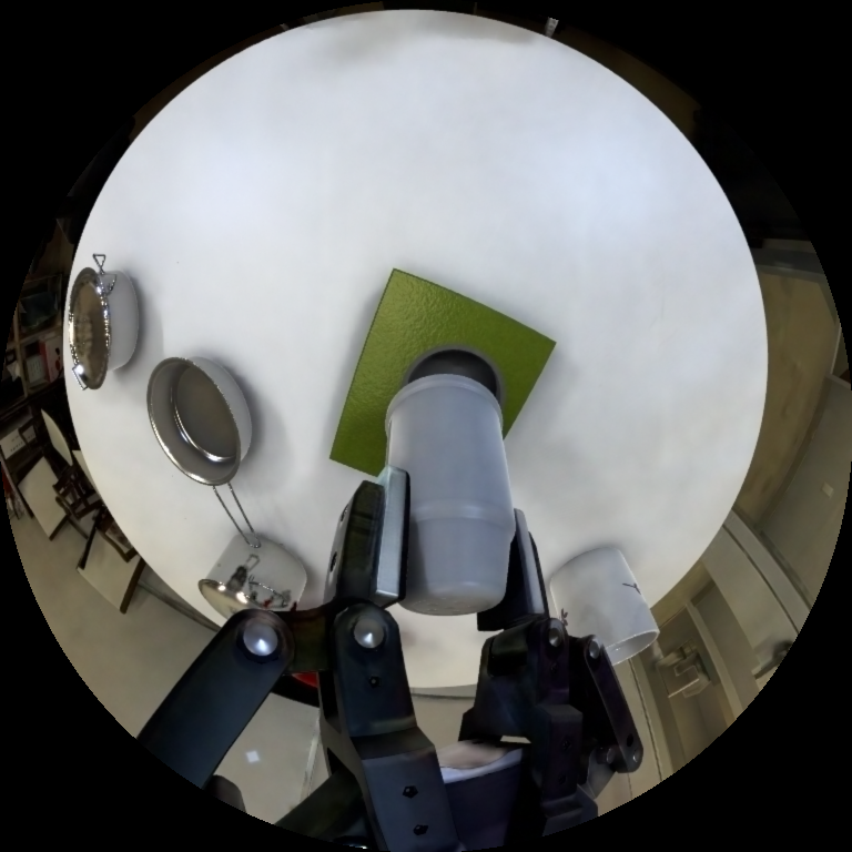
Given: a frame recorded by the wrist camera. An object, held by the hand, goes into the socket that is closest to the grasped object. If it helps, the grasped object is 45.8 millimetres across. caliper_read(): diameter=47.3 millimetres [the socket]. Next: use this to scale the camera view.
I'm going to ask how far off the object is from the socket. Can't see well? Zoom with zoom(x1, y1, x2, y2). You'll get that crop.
zoom(260, 310, 630, 680)
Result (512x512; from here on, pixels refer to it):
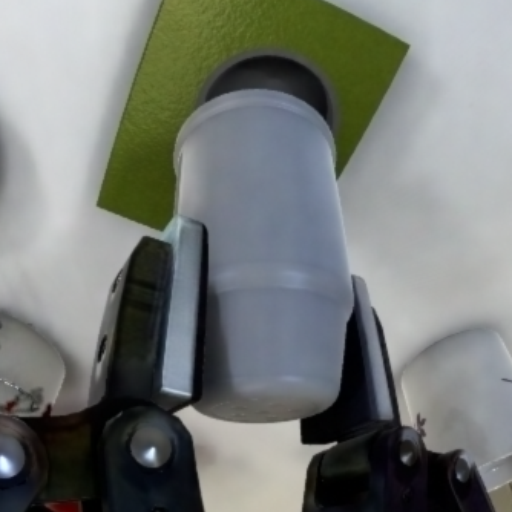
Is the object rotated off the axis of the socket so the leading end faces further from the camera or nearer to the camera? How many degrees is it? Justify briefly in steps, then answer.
If it were straight, the object would be seen about 24° from end-on
It's seen about 41° from end-on
Its back end leans 41 - 24 = 17° further from the camera, so its leading end points nearer to the camera
Answer: 17 degrees nearer
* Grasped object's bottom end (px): (254, 155)
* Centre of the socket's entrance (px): (267, 120)
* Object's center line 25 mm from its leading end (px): (257, 222)
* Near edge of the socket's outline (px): (262, 55)
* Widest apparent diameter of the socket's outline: 131 px
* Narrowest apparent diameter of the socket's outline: 123 px
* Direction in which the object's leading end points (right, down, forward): [0.01, -0.66, 0.75]
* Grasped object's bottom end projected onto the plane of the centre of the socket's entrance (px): (253, 120)
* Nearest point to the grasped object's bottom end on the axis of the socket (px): (272, 155)
